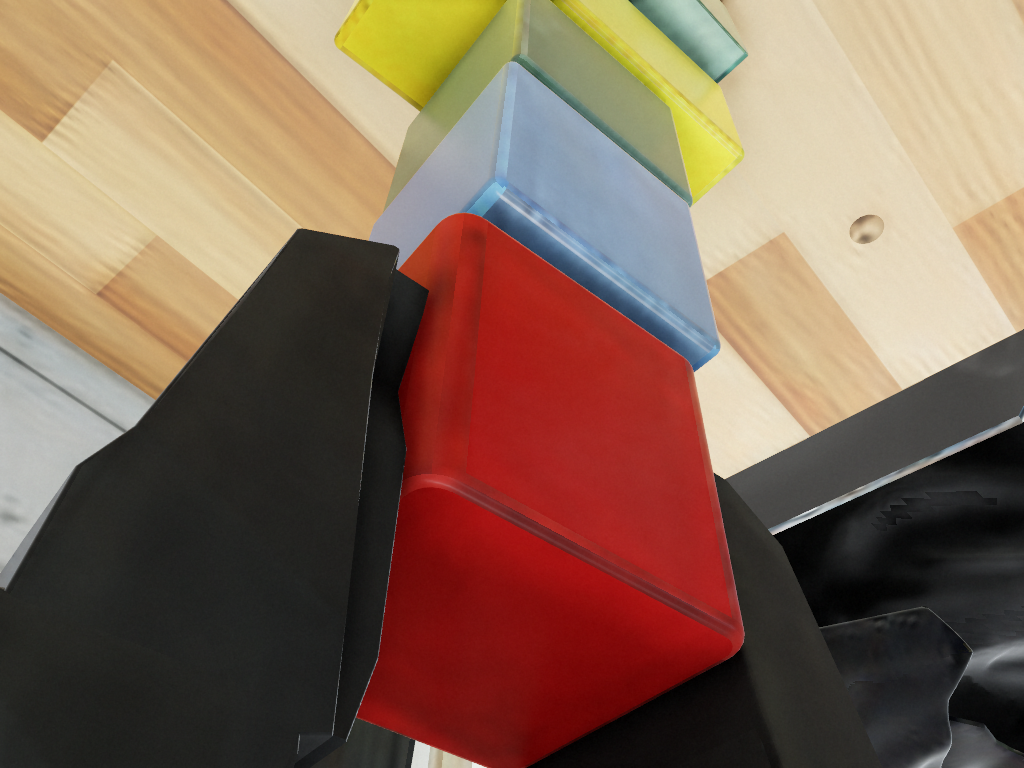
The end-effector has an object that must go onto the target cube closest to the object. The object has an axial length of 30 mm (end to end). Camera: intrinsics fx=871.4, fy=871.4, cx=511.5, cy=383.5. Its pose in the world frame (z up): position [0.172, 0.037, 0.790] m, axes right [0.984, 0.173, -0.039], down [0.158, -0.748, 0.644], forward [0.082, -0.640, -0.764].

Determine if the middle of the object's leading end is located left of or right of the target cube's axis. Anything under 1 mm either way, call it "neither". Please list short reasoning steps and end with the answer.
Leading end at (493, 381), target cube at (520, 363)
Gap along the axis ≈ 2.7 mm
Pushed straight on, it lands at (494, 364)
Its miss has a component of 25.4 px left
Scale that way ≈ 9.97 px/mm
Offset = 25.4 / 9.97 = 2.5 mm
=> left
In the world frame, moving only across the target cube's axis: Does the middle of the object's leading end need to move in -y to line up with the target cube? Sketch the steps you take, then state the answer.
Move right ≈ 2.5 mm, along [0.99, 0.12, 0.00]
Move away from the camera ≈ -0.3 mm, along [0.12, -0.99, 0.00]
y: 2.5 × 0.12 + -0.3 × -0.99 = 0.6 mm
=> no
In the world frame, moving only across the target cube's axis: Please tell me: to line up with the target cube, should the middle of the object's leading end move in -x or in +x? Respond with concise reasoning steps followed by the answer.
Move right ≈ 2.5 mm, along [0.99, 0.12, 0.00]
Move away from the camera ≈ -0.3 mm, along [0.12, -0.99, 0.00]
x: 2.5 × 0.99 + -0.3 × 0.12 = 2.4 mm
=> +x
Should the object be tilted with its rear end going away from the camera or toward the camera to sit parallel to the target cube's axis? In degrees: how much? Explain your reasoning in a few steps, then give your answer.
Leading end at (493, 381)
20 mm back along its center line: (481, 545)
If it were straight, that would be at (479, 540)
The difference has a component of 4.4 px away from the camera
At about 7.99 px/mm, that's 4.4 / 7.99 = 0.6 mm
Its rear end leans asin(0.6 / 20) = 2° that way, so its leading end points toward the camera
=> 2° toward
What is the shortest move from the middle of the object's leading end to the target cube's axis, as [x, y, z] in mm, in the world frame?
[2.5, 0.6, 0.0]
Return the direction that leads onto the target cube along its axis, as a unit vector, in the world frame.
[0.00, 0.00, -1.00]
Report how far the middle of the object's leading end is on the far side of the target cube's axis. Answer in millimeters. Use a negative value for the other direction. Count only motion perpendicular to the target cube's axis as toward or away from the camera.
0.3
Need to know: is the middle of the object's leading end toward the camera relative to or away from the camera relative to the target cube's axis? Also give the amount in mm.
0.3 mm away
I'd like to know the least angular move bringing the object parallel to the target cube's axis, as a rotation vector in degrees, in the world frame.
[-2, -1, 0]
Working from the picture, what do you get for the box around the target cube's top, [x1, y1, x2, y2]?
[320, 175, 728, 502]
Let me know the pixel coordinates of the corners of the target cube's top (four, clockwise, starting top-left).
(496, 175), (728, 353), (537, 502), (320, 373)
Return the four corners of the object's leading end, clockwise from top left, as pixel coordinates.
(458, 194), (706, 368), (517, 516), (288, 392)
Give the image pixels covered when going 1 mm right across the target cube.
10.0
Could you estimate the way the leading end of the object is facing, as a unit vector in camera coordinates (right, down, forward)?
[0.03, -0.67, 0.75]
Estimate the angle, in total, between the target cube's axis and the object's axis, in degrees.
2
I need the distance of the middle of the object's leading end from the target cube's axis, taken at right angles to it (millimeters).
2.6
